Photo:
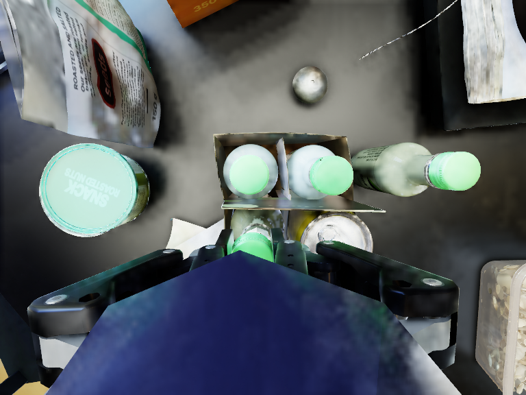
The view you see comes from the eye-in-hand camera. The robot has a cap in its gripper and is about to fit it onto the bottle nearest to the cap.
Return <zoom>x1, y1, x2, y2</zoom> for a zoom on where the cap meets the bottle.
<zoom>210, 200, 310, 300</zoom>
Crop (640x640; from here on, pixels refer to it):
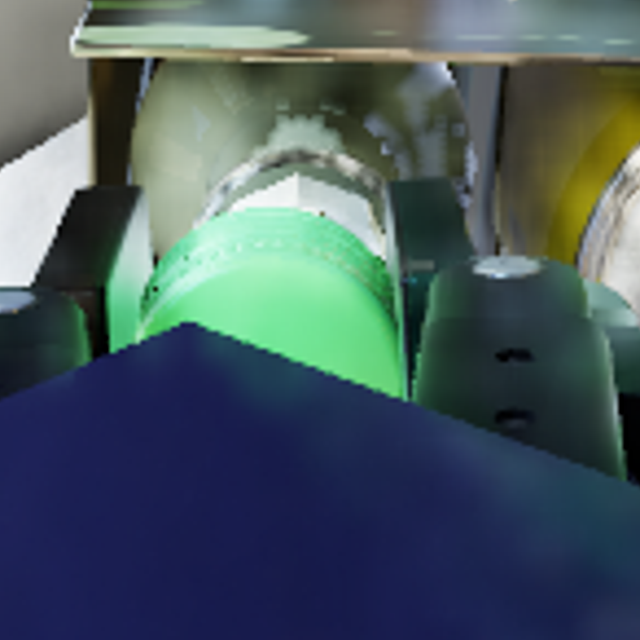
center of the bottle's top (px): [302, 301]
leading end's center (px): [271, 335]
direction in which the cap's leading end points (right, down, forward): [-0.03, -0.11, 0.99]
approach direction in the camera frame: [-0.02, -0.11, 0.99]
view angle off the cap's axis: 17°
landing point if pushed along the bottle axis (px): [273, 297]
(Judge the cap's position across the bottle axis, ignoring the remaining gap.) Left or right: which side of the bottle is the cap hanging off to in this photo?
left
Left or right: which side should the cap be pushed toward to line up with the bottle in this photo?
right
